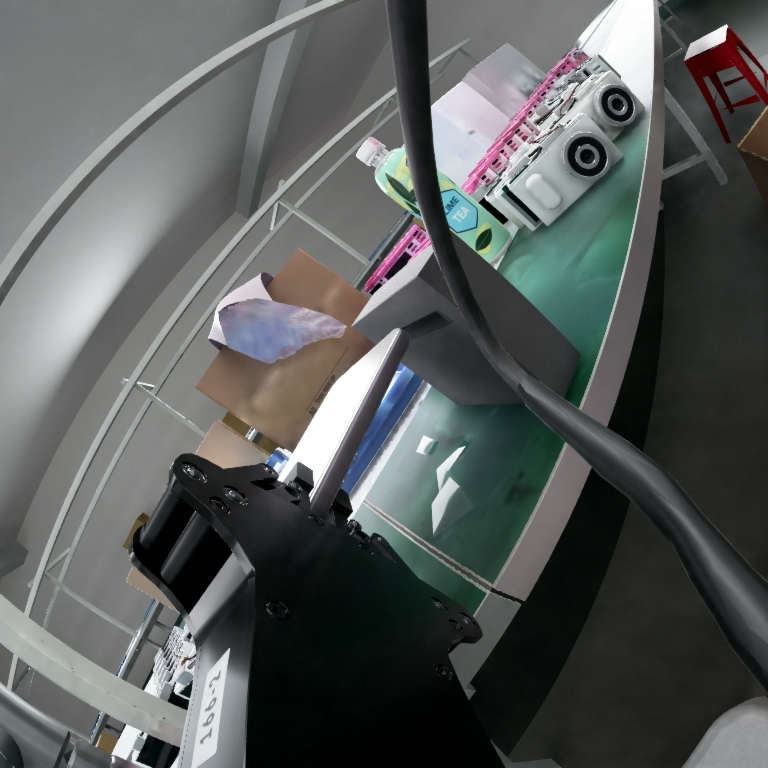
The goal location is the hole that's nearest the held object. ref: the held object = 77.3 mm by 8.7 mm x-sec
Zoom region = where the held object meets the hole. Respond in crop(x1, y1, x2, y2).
crop(230, 230, 510, 510)
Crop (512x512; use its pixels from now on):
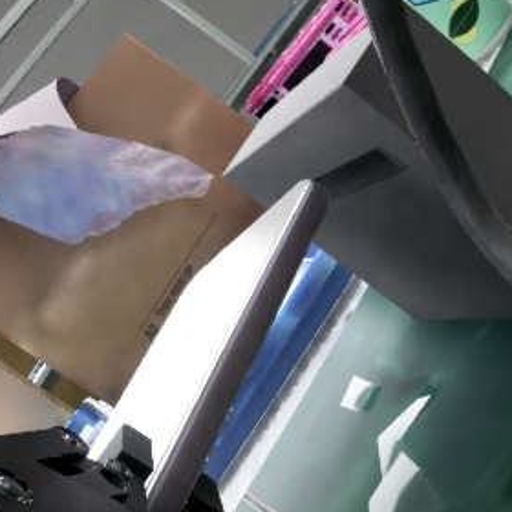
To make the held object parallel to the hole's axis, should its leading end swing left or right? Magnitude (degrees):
Right, 4°
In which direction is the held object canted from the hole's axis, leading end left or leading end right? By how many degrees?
Left, 4°
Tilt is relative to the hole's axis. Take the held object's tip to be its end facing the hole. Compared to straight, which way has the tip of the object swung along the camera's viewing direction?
Away from the camera
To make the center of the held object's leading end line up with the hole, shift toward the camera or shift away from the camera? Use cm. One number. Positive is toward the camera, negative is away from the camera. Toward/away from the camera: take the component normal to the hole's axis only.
-0.28
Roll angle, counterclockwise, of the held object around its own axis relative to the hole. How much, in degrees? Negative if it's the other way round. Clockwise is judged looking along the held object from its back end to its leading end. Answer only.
0
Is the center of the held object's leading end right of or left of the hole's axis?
Left
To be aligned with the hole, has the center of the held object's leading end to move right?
Yes
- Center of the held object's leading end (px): (256, 237)
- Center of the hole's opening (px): (332, 185)
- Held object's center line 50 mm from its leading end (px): (186, 364)
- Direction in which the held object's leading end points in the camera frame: [0.35, -0.71, 0.61]
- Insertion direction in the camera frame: [0.51, -0.83, 0.24]
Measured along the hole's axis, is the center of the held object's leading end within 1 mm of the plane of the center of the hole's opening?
No
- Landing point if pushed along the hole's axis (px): (304, 163)
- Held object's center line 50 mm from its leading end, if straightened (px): (167, 376)
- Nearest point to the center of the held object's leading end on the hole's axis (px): (286, 259)
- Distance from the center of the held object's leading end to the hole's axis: 1.18 cm
